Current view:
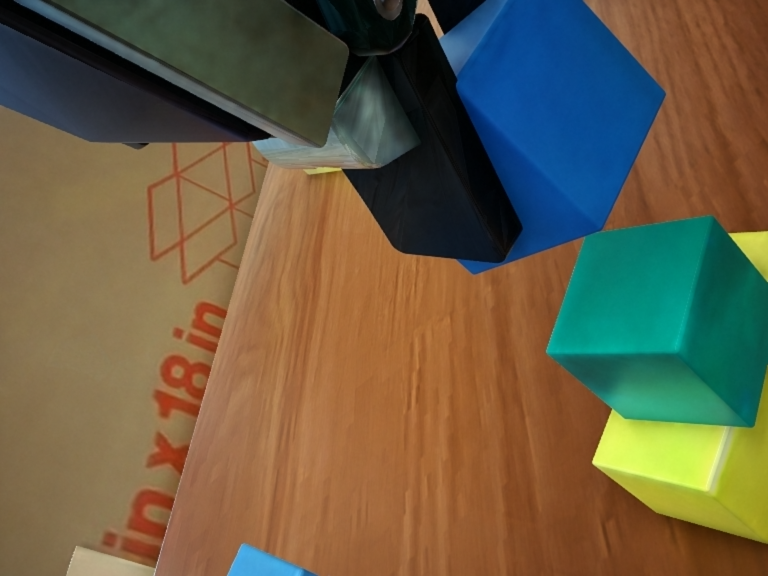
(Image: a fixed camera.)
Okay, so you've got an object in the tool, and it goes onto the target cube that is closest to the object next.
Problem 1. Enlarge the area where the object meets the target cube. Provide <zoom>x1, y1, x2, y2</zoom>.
<zoom>338, 110, 768, 540</zoom>
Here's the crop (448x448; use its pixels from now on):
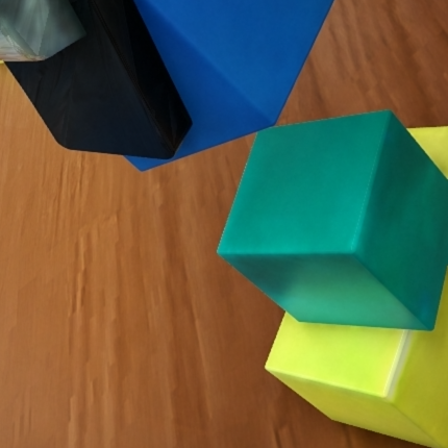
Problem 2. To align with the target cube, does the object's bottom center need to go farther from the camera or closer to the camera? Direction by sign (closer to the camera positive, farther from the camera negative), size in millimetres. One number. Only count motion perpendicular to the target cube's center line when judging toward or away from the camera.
-8.2
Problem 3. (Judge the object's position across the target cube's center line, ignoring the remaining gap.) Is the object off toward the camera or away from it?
toward
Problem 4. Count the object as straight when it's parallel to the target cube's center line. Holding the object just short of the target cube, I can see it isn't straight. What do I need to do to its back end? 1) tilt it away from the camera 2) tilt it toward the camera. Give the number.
2
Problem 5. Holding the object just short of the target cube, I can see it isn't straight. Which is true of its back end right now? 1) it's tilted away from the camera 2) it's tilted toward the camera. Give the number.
1
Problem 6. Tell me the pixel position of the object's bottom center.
(237, 83)
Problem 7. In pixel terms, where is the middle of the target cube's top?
(299, 183)
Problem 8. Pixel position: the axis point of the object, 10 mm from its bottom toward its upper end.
(193, 39)
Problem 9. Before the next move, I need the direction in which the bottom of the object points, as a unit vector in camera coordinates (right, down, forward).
[0.73, 0.62, 0.29]
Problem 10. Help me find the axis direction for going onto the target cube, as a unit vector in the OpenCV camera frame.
[0.69, 0.53, 0.50]
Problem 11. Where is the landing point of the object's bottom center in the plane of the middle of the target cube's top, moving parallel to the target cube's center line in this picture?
(340, 190)
